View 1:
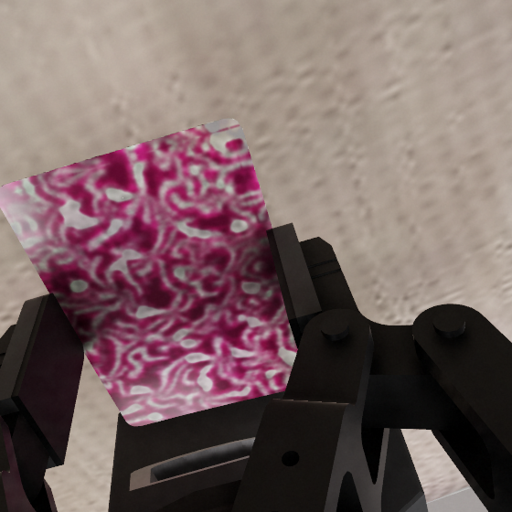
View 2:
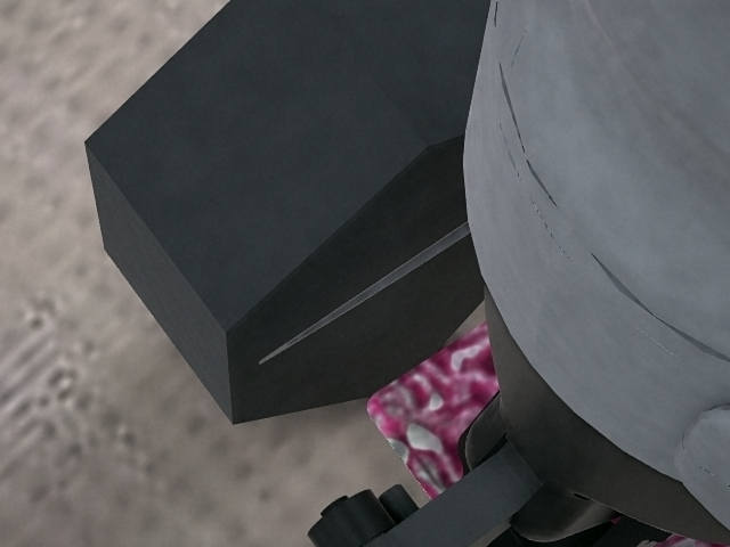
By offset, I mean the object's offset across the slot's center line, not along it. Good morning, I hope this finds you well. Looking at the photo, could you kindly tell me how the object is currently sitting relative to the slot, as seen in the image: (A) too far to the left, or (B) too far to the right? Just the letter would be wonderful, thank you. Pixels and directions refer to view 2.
B
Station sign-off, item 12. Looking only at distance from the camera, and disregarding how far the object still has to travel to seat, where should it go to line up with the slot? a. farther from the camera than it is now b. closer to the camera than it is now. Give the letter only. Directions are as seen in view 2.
b
